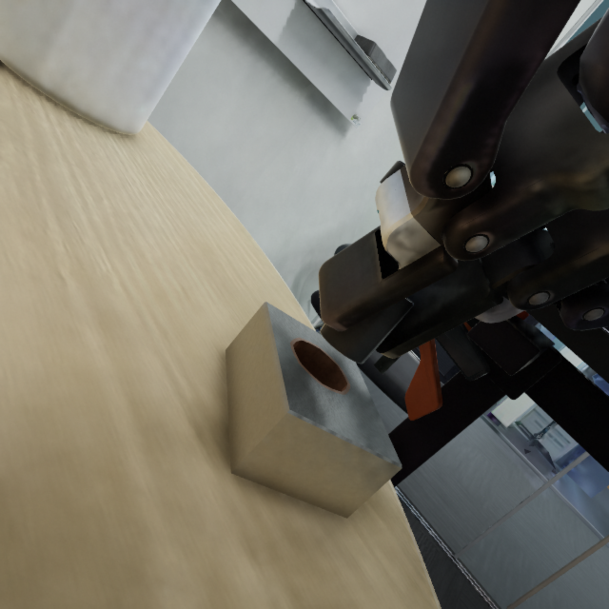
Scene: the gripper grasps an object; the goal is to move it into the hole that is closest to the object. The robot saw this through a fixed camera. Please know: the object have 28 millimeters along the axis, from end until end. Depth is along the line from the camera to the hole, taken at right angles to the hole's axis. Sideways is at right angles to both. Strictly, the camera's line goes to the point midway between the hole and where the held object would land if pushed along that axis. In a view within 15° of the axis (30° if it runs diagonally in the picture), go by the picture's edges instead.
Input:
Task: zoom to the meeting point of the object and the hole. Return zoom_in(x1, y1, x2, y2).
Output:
zoom_in(270, 310, 400, 440)
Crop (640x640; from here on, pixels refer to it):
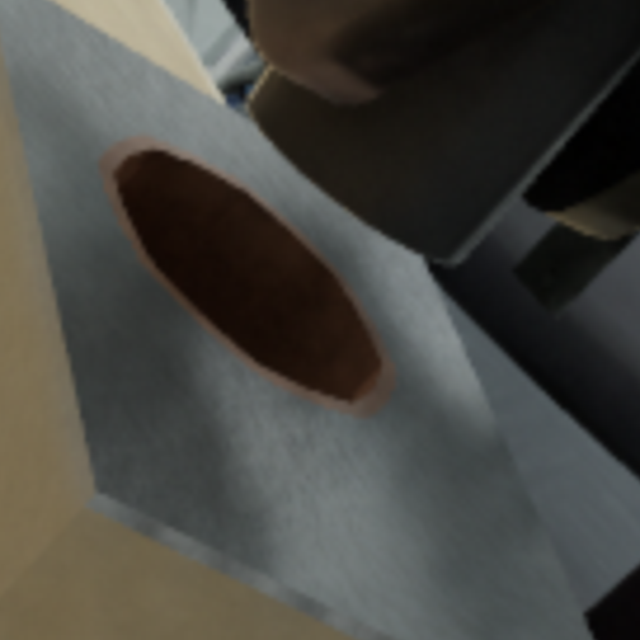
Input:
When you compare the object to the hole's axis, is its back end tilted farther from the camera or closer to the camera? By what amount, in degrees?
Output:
7° farther
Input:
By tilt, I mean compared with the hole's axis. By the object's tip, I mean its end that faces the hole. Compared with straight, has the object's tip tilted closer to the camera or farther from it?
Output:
Closer to the camera.
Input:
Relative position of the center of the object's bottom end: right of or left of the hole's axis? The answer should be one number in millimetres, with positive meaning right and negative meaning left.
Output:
1
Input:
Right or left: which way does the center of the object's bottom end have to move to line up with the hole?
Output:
left
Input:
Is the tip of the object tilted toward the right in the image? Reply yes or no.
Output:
yes
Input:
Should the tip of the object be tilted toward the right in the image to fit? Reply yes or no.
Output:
no
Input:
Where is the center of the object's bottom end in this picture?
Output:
(351, 182)
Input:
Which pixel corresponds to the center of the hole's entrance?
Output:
(250, 270)
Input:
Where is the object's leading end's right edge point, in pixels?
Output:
(460, 265)
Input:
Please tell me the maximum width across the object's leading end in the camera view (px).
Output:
270
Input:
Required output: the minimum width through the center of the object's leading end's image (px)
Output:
53
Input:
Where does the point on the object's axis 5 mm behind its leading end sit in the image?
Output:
(402, 115)
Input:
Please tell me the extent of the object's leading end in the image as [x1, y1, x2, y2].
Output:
[243, 98, 460, 268]
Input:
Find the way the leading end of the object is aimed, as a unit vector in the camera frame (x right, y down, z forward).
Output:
[-0.58, 0.80, 0.17]
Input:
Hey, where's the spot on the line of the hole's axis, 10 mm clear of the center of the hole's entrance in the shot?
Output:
(357, 153)
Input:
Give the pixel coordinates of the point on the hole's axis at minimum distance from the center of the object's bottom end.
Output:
(340, 172)
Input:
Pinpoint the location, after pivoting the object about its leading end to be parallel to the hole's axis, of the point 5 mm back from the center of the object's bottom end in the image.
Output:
(407, 121)
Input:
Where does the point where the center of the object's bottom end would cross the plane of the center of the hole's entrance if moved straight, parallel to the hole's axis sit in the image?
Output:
(261, 280)
